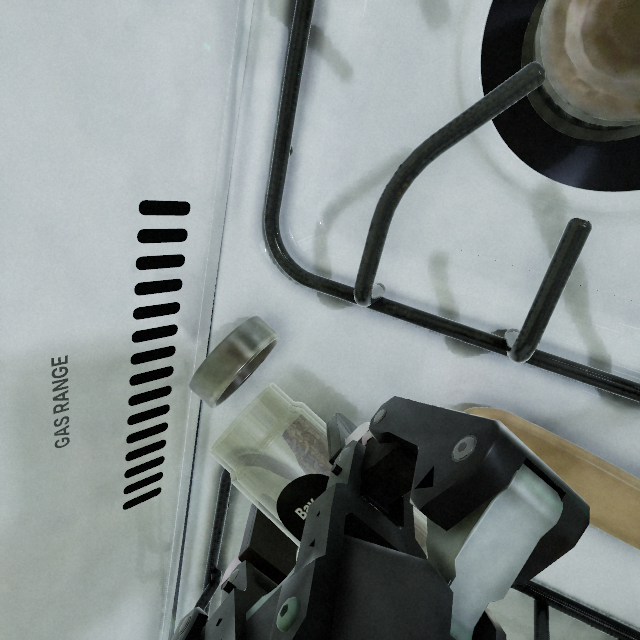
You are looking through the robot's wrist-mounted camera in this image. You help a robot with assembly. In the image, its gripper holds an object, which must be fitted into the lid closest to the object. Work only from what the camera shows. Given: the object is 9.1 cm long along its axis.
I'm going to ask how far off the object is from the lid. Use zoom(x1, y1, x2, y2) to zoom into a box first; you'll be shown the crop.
zoom(90, 260, 410, 580)
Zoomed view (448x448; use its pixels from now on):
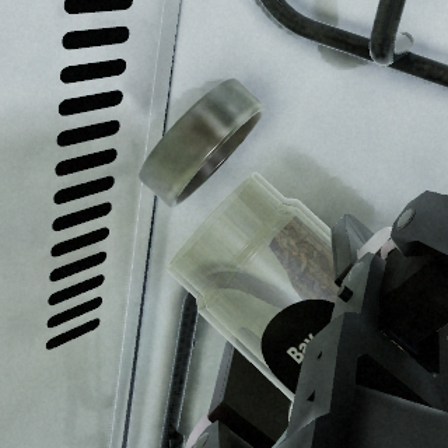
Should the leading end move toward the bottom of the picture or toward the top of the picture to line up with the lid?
up
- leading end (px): [212, 219]
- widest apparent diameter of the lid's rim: 124 px
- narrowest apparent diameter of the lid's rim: 13 px
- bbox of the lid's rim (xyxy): [176, 111, 261, 203]
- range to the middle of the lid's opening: 19.8 cm
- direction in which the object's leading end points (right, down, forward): [-0.75, -0.66, 0.09]
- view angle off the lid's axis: 84 degrees
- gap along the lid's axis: 11.7 mm
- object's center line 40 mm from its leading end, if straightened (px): [312, 311]
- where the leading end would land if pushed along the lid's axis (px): [183, 192]
